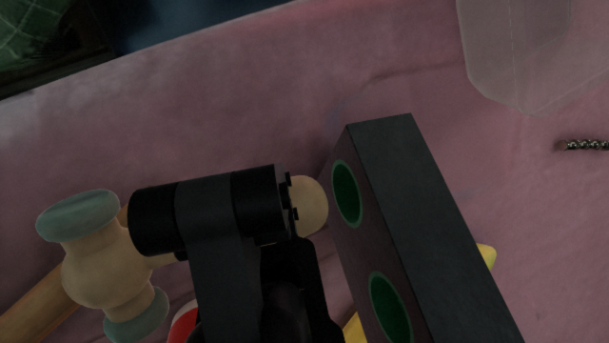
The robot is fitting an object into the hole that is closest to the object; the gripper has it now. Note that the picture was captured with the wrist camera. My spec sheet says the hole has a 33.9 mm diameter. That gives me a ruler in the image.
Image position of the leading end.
(324, 197)
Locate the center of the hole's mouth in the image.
(345, 193)
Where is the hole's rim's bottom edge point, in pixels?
(353, 223)
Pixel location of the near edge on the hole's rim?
(357, 190)
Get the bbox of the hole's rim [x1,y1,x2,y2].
[333, 164, 360, 223]
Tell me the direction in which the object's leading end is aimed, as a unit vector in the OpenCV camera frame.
[0.94, -0.28, 0.21]
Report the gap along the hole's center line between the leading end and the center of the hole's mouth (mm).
12.5
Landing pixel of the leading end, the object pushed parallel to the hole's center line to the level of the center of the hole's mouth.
(345, 192)
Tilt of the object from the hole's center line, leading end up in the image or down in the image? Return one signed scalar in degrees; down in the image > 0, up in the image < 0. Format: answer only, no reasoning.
-4
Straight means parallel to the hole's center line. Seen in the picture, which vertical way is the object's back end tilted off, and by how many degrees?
Down, 4°
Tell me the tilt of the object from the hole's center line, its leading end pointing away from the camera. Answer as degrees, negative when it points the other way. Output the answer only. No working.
-3
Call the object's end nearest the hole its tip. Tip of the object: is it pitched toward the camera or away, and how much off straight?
Toward, 3°
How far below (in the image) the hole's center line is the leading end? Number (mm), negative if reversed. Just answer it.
-0.7
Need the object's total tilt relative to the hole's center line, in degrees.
5
